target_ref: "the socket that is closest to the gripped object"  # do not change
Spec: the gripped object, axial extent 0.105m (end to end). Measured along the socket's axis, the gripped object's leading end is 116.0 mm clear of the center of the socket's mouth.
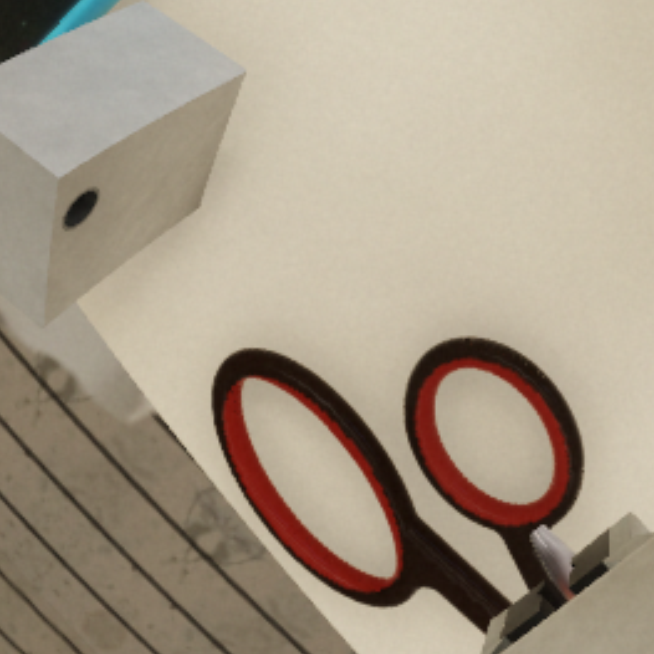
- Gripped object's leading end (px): (535, 530)
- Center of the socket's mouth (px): (81, 208)
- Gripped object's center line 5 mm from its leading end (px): (551, 549)
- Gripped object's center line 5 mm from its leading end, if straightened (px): (555, 544)
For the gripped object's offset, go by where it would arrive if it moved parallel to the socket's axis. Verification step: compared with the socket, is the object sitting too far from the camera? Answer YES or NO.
NO
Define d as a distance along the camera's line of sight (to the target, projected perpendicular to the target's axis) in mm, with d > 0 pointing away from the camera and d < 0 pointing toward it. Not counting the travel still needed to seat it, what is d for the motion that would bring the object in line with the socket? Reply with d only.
2.6
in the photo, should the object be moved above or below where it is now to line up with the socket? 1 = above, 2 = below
2
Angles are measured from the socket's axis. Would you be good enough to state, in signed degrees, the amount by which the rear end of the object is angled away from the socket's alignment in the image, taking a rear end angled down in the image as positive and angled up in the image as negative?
+14°
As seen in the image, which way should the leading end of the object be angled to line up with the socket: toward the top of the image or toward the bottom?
bottom
